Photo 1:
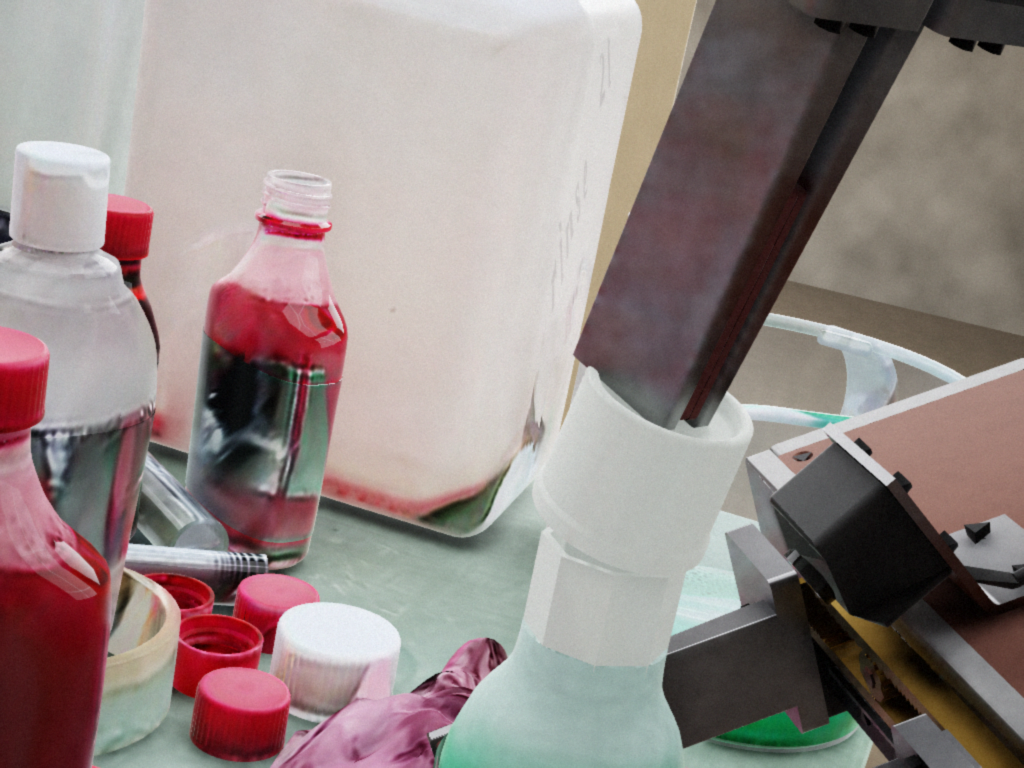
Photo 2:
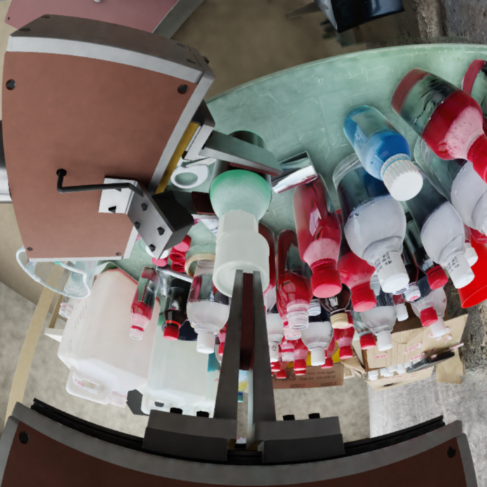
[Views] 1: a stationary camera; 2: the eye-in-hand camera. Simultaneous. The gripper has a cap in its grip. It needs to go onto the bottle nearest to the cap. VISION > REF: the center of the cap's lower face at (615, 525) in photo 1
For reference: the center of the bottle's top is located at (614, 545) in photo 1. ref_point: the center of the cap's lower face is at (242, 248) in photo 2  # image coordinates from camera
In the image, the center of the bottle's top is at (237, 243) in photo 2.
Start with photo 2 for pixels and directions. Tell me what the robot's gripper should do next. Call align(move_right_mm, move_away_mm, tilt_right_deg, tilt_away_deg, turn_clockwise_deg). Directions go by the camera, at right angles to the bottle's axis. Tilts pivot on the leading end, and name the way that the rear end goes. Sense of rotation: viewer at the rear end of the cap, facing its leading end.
align(-3.4, 1.9, 0, 12, 0)
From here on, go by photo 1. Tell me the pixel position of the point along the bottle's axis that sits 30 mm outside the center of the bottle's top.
(651, 383)
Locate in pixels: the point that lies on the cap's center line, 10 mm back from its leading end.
(636, 476)
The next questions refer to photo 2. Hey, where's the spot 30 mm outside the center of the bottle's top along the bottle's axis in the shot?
(234, 287)
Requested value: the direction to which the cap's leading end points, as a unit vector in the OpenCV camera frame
[0.03, -0.62, 0.78]
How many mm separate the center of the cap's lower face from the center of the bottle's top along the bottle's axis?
5.3 mm
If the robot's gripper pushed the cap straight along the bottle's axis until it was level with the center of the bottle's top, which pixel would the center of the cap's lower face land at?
(242, 242)
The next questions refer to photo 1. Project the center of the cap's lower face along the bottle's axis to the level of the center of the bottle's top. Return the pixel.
(609, 553)
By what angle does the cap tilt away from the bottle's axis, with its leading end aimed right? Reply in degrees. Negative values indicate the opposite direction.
-9.5
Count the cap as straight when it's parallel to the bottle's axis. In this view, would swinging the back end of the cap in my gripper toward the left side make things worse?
No
